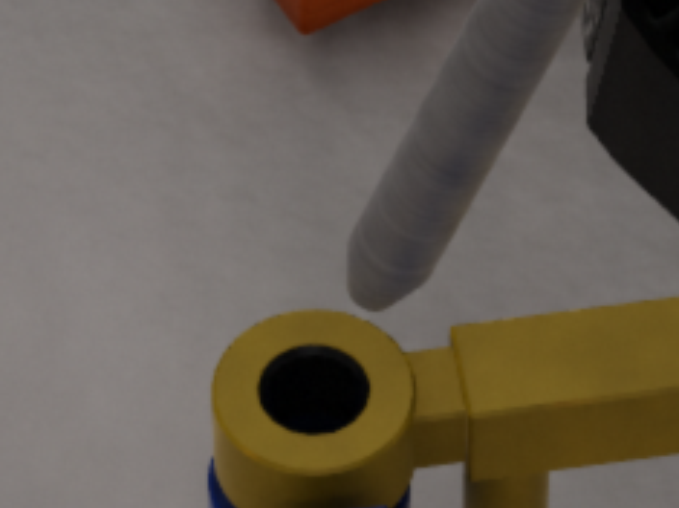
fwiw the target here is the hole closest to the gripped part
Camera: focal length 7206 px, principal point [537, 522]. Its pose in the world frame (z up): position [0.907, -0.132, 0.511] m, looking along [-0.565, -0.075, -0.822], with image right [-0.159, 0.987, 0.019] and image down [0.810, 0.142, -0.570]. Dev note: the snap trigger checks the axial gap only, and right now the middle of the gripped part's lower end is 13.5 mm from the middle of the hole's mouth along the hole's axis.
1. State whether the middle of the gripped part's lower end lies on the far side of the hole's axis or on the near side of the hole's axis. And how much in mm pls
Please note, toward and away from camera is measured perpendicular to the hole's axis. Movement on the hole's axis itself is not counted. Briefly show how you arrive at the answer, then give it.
Lower end at [371, 289], hole at [314, 389]
Gap along the axis ≈ 13.5 mm
Pushed straight in, it lands at [371, 407]
Its miss has a component of 18.1 px to the near side
Scale that way ≈ 11.92 px/mm
Offset = 18.1 / 11.92 = 1.5 mm
Answer: 1.5 mm to the near side

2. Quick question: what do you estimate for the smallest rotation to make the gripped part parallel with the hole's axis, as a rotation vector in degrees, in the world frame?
[16, -4, 0]

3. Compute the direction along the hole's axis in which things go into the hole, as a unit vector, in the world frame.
[0.00, 0.00, -1.00]

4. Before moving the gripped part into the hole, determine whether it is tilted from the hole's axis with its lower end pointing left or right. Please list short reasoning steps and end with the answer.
Lower end at [371, 289]
30 mm back along its center line: [496, 62]
If it were straight, that would be at [371, 5]
The difference has a component of 124.8 px right
At about 15.87 px/mm, that's 124.8 / 15.87 = 7.9 mm
Its top leans asin(7.9 / 30) = 15° that way, so its lower end points left
Answer: left

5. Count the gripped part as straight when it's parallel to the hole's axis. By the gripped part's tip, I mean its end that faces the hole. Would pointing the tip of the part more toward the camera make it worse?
No

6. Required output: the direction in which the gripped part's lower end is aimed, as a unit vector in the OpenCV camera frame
[-0.28, 0.45, 0.85]
